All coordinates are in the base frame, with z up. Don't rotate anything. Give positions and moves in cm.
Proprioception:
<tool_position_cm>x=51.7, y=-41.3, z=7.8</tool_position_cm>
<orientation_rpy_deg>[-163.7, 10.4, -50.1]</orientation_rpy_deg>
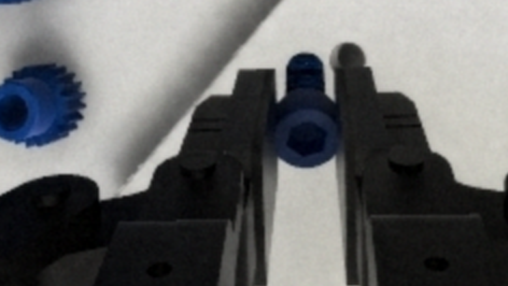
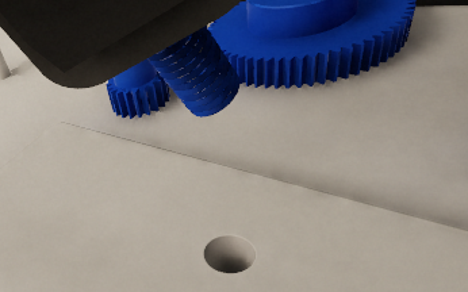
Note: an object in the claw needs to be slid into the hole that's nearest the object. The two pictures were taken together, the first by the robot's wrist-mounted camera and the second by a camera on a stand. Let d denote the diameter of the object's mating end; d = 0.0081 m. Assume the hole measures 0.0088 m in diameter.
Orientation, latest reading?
[-163.7, 10.4, -50.1]

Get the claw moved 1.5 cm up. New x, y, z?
x=51.7, y=-41.3, z=9.3
